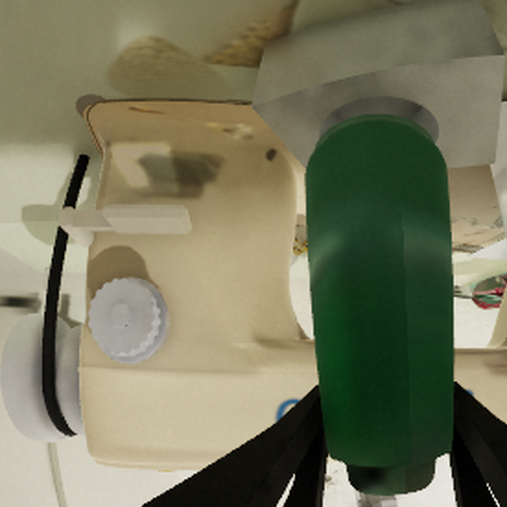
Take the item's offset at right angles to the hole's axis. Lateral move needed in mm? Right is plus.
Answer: 2.3 mm
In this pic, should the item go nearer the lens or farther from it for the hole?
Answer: Farther
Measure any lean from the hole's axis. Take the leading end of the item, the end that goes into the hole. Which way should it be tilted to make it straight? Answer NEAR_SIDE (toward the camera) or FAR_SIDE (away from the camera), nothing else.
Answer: NEAR_SIDE
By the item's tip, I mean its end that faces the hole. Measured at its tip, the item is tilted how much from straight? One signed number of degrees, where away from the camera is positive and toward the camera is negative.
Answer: +5°
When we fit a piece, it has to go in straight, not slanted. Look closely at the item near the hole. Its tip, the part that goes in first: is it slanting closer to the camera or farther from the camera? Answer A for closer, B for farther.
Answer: B
